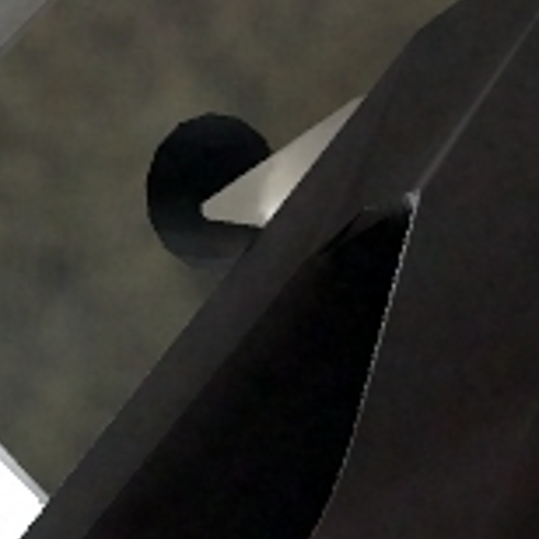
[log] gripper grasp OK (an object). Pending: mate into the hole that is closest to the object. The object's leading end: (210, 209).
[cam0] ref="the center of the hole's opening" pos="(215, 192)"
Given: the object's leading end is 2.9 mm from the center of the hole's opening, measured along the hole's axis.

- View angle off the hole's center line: 30°
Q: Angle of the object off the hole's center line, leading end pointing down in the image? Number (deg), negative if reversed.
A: +6
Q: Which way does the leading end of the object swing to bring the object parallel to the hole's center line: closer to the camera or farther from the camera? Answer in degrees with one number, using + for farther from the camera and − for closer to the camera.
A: -5
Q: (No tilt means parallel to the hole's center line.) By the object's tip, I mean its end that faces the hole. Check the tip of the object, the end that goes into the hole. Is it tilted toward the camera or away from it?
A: Away from it
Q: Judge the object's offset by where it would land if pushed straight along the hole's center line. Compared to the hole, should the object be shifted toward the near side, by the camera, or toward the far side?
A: Toward the far side, 2.0 mm.
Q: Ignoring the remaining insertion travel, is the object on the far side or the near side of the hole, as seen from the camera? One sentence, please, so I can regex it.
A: It is on the near side.
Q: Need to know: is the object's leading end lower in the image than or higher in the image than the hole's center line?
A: Lower
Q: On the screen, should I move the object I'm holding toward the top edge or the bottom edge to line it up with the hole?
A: top
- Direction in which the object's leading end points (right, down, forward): [-0.36, 0.06, 0.93]
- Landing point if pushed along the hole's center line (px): (183, 209)
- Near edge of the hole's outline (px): (144, 191)
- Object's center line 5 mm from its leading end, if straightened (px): (258, 210)
